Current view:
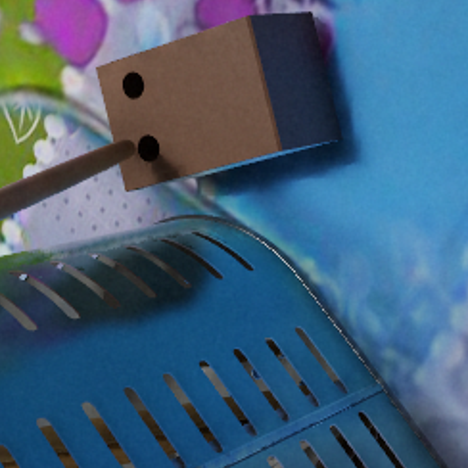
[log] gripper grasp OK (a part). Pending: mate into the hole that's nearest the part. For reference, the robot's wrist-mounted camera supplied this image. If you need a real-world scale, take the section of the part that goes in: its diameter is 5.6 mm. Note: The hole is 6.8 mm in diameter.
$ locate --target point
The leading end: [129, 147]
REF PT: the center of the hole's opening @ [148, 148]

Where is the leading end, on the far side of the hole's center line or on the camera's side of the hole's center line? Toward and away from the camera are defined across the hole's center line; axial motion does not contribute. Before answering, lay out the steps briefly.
Leading end at [129, 147], hole at [148, 148]
Gap along the axis ≈ 3.7 mm
Pushed straight in, it lands at [138, 145]
Its miss has a component of 9.0 px away from the camera
Scale that way ≈ 3.2 px/mm
Offset = 9.0 / 3.2 = 2.8 mm
Answer: far side

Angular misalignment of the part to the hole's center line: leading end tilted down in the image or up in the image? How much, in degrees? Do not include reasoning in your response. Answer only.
up, 7 degrees

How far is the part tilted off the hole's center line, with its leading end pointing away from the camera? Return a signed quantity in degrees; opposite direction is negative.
11

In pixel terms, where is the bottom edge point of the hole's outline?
[150, 162]

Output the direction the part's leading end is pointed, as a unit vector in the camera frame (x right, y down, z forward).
[0.41, -0.22, 0.89]

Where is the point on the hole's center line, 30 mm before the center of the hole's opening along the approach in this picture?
[70, 162]

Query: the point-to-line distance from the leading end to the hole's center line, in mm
3.0 mm
